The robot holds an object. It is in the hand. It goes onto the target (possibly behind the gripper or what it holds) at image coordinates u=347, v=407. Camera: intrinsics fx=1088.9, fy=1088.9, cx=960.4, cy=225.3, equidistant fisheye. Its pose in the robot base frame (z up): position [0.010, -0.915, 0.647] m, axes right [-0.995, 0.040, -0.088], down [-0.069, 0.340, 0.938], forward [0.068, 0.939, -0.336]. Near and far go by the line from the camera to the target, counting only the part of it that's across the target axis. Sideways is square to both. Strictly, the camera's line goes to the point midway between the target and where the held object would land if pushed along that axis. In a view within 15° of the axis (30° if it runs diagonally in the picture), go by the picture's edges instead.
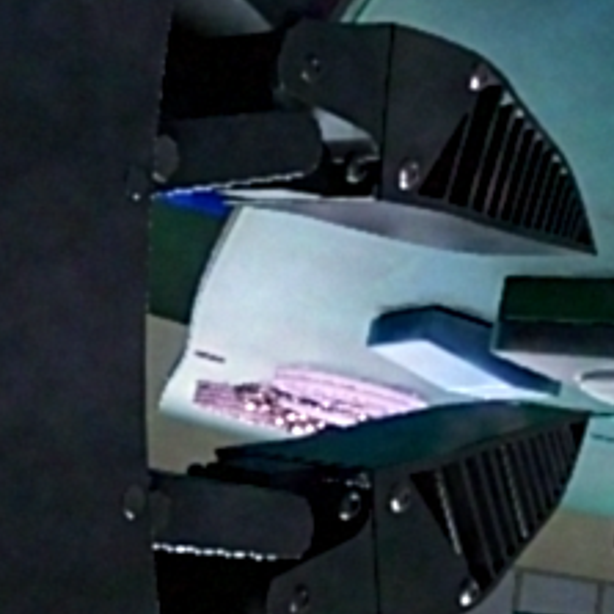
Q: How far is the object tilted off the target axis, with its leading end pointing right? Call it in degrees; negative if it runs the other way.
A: +3
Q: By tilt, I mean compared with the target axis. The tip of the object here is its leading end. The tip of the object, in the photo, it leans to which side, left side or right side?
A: right
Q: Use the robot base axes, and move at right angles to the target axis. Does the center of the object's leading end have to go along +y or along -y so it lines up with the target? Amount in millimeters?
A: Hard to tell from this view: somewhere between 1 mm -y and 17 mm +y. I'd look again from closer, or from another side.
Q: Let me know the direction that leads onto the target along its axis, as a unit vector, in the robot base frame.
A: [0.00, 0.00, -1.00]
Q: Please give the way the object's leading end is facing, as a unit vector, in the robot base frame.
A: [-0.08, -0.03, -1.00]
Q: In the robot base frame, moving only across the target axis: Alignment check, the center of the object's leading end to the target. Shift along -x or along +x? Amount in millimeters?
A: Can't tell exactly from this view: probably between 14 mm +x and 27 mm +x. I'd look again from closer, or from another side.
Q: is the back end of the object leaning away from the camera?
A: yes
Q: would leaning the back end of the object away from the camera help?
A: no
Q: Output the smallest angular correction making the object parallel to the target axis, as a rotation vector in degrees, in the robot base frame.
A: [2, -5, 0]
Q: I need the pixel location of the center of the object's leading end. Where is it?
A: x=357, y=417
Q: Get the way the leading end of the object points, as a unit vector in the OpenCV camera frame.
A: [0.17, -0.94, 0.30]
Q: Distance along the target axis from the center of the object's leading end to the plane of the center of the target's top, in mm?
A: 8 mm
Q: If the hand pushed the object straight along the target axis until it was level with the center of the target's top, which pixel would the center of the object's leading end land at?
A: x=359, y=408
